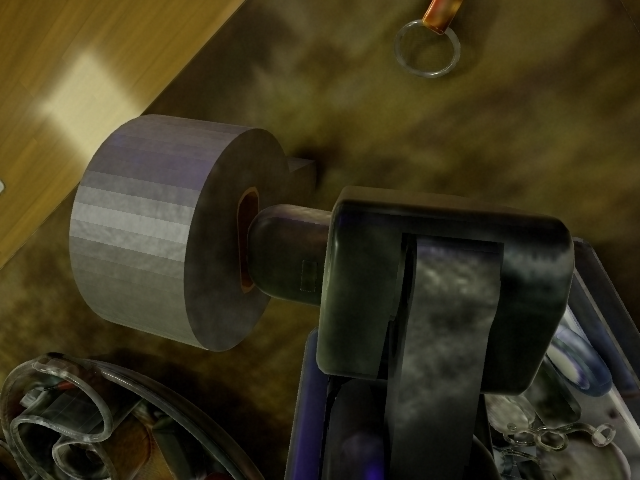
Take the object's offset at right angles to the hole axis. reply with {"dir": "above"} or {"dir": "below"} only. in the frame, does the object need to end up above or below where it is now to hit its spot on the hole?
{"dir": "above"}
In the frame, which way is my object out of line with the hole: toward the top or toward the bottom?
bottom
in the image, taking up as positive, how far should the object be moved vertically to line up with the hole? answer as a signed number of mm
+1.8 mm
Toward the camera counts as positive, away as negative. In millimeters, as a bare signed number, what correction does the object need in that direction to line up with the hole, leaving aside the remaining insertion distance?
-7.4
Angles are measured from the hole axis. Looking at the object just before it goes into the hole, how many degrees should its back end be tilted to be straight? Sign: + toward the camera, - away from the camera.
+8.4°
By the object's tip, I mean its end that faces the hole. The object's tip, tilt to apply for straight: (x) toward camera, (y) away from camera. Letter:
y
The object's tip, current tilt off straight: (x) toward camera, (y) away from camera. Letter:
x
